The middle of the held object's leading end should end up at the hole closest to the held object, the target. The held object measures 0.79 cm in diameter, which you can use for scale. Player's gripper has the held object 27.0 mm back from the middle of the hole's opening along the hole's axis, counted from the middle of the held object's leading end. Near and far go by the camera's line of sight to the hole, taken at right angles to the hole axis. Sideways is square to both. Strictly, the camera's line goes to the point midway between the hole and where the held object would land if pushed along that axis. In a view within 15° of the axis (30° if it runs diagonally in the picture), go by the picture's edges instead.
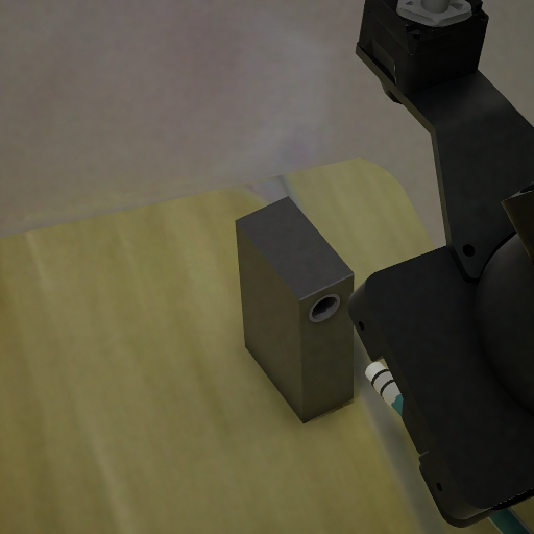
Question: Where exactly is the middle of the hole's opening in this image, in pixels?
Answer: (324, 308)

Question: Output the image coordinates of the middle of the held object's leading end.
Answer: (372, 368)

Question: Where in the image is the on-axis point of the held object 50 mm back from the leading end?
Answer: (460, 468)

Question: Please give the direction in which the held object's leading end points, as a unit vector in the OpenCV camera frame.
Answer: [-0.50, -0.58, 0.64]

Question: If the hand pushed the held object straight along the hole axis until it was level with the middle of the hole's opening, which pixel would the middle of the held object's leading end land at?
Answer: (329, 315)

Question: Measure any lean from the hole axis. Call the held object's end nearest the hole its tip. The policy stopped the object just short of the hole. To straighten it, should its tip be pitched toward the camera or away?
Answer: Its tip should be pitched toward the camera.

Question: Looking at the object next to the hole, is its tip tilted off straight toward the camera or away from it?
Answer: Its tip is tilted off away from the camera.

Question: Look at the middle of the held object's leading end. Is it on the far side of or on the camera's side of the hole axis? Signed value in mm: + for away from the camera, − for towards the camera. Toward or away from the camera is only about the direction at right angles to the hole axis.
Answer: 5.2

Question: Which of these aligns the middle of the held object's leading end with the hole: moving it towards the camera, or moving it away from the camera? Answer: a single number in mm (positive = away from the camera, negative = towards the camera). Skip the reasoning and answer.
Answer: -5.2
